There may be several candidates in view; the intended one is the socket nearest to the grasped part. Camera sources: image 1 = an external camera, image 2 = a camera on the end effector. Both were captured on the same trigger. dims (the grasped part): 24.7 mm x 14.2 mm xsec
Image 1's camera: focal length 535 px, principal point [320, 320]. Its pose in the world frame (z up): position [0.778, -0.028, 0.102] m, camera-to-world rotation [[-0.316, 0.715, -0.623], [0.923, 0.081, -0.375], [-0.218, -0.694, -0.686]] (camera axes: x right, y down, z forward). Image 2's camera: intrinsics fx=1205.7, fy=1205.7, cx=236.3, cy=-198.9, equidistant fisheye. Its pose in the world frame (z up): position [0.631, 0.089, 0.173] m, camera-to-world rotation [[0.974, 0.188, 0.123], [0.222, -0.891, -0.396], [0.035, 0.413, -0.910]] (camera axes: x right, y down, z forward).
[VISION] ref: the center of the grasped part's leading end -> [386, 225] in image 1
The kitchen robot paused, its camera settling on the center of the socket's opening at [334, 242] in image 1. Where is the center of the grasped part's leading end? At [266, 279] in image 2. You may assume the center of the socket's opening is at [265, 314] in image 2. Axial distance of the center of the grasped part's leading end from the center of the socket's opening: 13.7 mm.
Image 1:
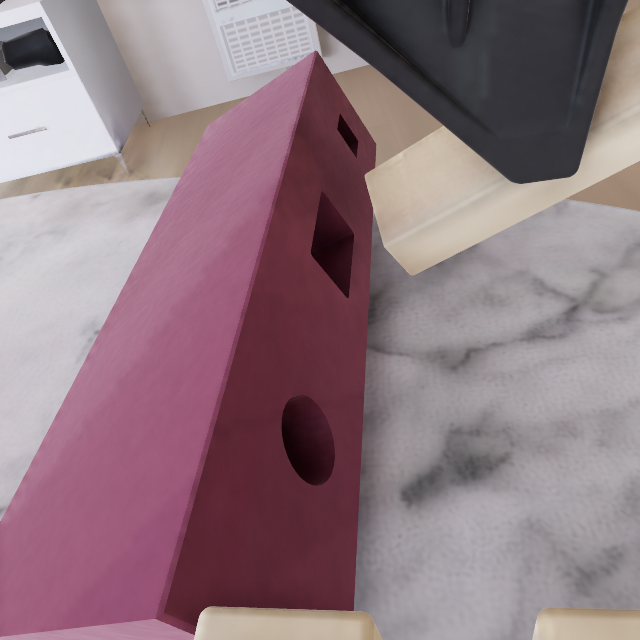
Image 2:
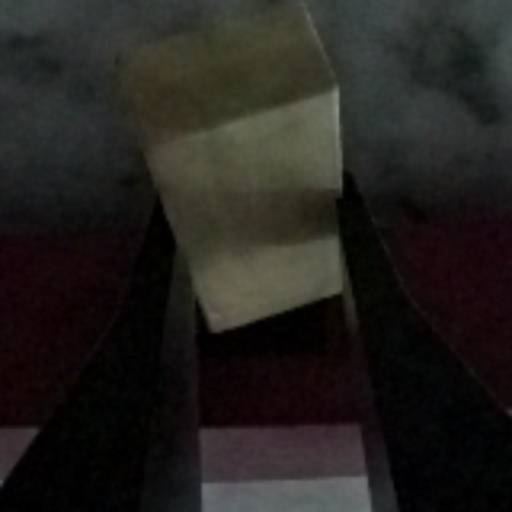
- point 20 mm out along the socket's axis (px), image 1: [406, 208]
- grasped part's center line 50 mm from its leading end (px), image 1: [600, 104]
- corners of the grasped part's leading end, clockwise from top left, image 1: [362, 173], [389, 206], [411, 278], [382, 248]
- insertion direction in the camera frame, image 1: [-0.82, 0.34, 0.46]
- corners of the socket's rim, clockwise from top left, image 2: [191, 276], [334, 271], [340, 352], [193, 357]
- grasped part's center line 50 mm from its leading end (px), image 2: [242, 159]
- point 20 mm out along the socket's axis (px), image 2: [268, 276]
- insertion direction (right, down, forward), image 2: [-0.01, 0.69, 0.72]
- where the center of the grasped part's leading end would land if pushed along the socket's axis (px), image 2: [264, 305]
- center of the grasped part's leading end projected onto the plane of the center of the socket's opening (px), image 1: [338, 248]
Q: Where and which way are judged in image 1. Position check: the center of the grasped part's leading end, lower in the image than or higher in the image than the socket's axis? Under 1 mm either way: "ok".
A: lower
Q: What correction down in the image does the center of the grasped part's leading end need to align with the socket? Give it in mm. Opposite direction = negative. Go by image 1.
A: -2
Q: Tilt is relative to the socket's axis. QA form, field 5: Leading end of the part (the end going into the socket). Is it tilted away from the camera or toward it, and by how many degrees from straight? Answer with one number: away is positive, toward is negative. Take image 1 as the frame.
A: -4°
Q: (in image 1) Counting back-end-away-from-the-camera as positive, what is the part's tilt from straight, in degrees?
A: 4 degrees
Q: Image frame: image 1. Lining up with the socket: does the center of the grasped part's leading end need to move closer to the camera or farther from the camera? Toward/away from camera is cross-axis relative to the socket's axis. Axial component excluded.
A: closer
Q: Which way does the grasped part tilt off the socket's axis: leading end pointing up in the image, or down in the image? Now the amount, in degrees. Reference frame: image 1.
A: down, 4°
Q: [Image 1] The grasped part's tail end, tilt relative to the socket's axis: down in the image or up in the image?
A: up
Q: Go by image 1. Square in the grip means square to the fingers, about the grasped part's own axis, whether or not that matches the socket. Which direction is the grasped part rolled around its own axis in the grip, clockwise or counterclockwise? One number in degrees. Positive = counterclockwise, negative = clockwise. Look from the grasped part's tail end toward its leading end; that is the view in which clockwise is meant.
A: 14
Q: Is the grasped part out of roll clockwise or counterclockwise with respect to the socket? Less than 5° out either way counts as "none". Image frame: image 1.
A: counterclockwise
